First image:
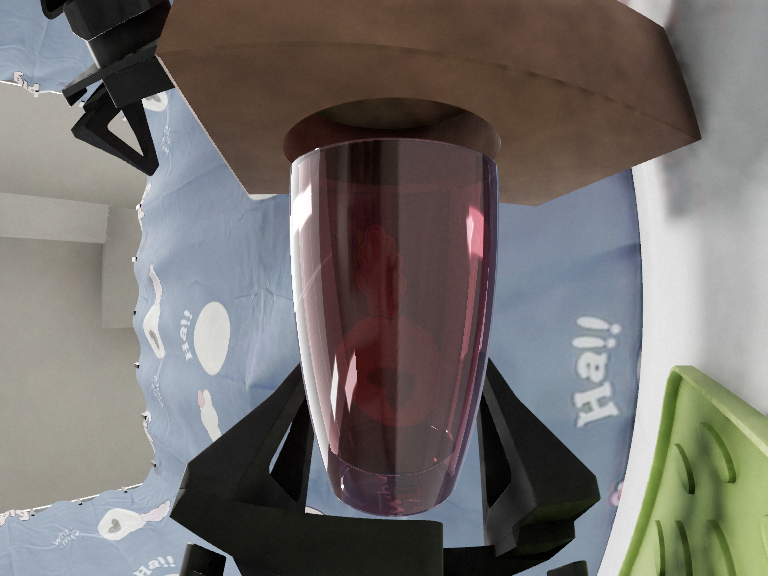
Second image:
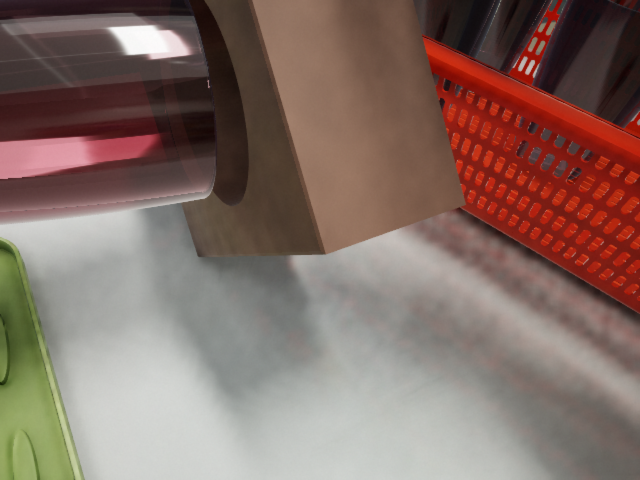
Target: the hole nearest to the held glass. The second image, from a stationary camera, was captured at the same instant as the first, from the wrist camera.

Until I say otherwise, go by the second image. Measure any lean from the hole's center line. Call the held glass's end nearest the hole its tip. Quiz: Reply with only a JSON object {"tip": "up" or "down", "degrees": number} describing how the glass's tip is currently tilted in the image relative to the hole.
{"tip": "down", "degrees": 5}

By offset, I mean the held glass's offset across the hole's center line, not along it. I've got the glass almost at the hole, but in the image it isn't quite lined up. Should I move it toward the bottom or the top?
bottom

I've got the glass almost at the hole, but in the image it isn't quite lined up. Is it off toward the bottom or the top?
top

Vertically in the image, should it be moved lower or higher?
Lower

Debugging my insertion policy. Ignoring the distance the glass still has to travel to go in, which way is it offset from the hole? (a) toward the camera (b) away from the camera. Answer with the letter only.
b
